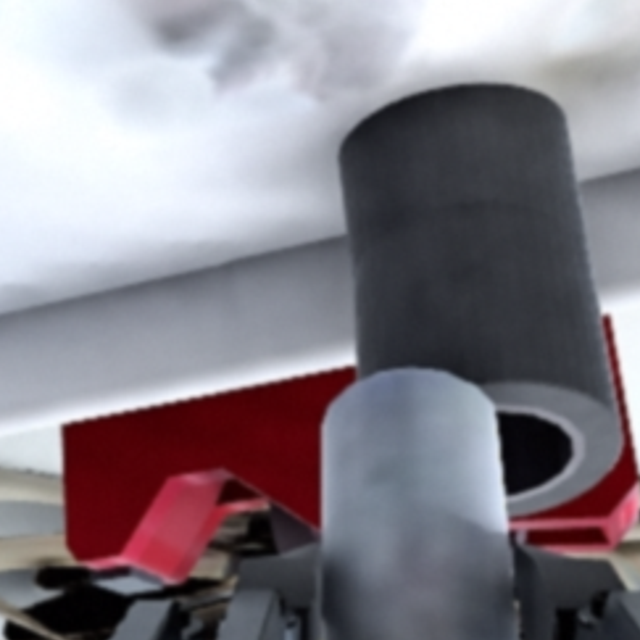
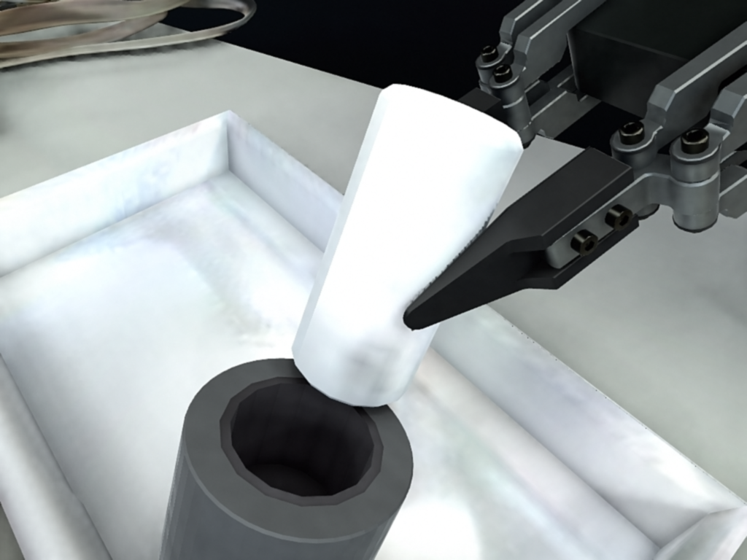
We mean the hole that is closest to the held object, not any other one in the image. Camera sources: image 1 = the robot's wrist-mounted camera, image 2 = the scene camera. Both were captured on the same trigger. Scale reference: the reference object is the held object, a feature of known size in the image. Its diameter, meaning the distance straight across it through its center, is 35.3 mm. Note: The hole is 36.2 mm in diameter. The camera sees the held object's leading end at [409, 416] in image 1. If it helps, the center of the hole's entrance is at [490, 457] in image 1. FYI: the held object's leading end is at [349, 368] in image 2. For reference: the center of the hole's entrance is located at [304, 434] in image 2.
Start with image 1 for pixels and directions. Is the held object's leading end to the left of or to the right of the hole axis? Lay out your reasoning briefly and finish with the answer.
Leading end at [409, 416], hole at [490, 457]
Gap along the axis ≈ 2.4 mm
Pushed straight in, it lands at [408, 406]
Its miss has a component of 77.4 px left
Scale that way ≈ 4.66 px/mm
Offset = 77.4 / 4.66 = 16.6 mm
Answer: left
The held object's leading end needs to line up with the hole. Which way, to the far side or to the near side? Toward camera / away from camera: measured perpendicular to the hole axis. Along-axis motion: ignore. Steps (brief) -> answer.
Image 1: leading end at [409, 416], hole at [490, 457]
Image 2: leading end at [349, 368], hole at [304, 434]
Let g be the gap along the axis, d the offset away from image 1's camera, and s the offset to the right in image 1
s ≈ -16.6 mm
In image 1 it looks -10.3 mm out along the axis: 0.85 g + 0.52 d + 0.02 s = -10.3
In image 2 it looks 21.5 mm out along the axis: 0.7 g - 0.47 d - 0.53 s = 21.5
Solving: g = 2.5 mm, d = -23.3 mm
Answer: far side
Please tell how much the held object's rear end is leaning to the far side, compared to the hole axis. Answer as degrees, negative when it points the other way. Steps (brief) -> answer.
Leading end at [409, 416]
30 mm back along its center line: [415, 541]
If it were straight, that would be at [417, 544]
The difference has a component of 3.9 px to the near side
At about 2.44 px/mm, that's 3.9 / 2.44 = 1.6 mm
Its rear end leans asin(1.6 / 30) = 3° that way, so its leading end points to the far side
Answer: -3
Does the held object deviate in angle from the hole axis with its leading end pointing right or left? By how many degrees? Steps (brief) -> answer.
Leading end at [409, 416]
30 mm back along its center line: [415, 541]
If it were straight, that would be at [417, 544]
The difference has a component of 1.5 px left
At about 5.19 px/mm, that's 1.5 / 5.19 = 0.3 mm
Its rear end leans asin(0.3 / 30) = 1° that way, so its leading end points right
Answer: 1° right
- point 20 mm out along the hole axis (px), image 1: [499, 537]
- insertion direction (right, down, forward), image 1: [-0.03, -0.84, 0.54]
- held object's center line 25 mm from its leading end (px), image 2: [378, 298]
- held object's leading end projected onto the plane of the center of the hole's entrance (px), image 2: [346, 374]
